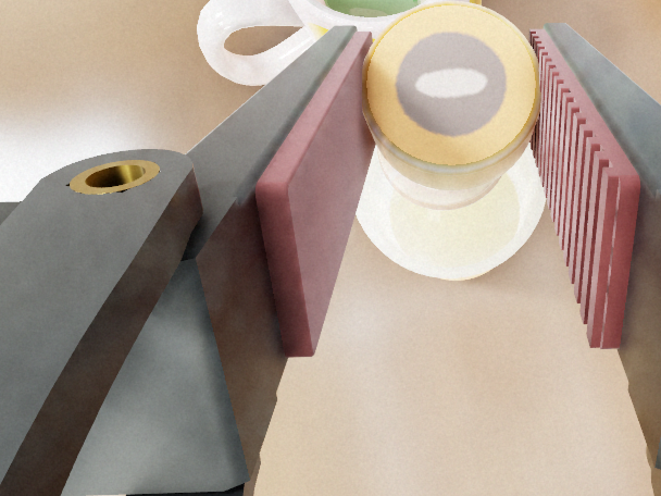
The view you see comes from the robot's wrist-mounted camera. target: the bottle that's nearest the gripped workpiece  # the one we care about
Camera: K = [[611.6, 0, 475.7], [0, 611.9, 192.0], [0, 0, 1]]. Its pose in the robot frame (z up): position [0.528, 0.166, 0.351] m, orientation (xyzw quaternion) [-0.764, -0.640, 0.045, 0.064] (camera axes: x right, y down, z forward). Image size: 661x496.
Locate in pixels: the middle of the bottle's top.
(442, 139)
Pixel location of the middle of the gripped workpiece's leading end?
(452, 109)
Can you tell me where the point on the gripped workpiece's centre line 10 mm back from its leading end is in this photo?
(451, 90)
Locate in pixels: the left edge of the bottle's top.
(376, 139)
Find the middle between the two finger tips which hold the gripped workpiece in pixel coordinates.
(451, 85)
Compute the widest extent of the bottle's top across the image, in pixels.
131 px
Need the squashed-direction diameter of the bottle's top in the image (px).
125 px
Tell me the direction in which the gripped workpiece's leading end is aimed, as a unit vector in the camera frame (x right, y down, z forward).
[-0.03, 0.20, 0.98]
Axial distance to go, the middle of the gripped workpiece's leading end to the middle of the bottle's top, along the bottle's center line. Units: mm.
Can't tell exactly from nearly end-on: probably 23 to 40 mm. A look from the side would settle it.
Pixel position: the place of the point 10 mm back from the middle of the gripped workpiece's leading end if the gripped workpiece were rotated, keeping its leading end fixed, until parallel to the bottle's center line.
(451, 92)
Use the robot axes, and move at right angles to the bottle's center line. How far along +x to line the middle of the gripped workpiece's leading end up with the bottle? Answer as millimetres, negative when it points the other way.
-3.6
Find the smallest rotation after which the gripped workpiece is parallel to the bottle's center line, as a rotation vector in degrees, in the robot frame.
[1, 2, 0]
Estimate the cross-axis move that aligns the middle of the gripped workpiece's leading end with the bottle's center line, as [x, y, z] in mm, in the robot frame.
[-3.6, -2.8, 0.0]
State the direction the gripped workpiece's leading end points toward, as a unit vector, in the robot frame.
[0.04, -0.02, -1.00]
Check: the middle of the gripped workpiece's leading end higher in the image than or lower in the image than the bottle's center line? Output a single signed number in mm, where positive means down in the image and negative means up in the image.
3.0
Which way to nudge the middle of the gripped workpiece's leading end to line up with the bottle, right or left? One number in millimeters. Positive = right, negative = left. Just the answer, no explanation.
-3.4
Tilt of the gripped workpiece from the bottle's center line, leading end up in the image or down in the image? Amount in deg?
down, 2°
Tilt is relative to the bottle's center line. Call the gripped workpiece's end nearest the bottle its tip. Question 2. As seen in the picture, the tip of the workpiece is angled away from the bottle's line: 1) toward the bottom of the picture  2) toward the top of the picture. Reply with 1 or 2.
1
